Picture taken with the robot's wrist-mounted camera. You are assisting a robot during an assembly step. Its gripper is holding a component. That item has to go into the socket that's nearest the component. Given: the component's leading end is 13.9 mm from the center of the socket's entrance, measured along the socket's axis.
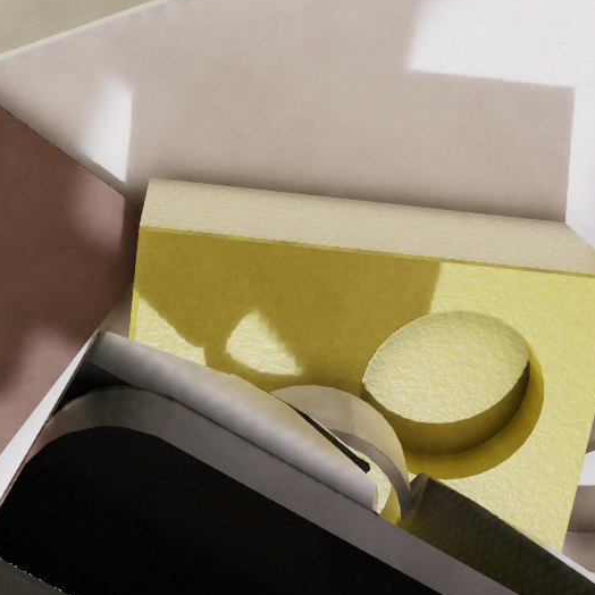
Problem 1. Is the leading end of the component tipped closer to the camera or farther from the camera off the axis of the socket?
farther

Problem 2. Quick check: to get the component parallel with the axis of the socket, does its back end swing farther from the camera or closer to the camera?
farther

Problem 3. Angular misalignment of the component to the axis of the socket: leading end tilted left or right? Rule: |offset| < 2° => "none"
right

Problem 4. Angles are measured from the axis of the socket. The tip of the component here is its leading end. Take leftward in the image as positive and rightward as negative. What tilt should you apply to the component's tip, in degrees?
4°
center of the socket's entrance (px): (451, 397)
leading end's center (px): (308, 474)
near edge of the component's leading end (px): (278, 388)
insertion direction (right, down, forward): [0.01, -0.33, 0.95]
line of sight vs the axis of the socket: 26°
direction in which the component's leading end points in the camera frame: [0.08, -0.31, 0.95]
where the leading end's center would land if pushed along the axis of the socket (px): (300, 430)
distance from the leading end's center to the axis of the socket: 21.9 mm
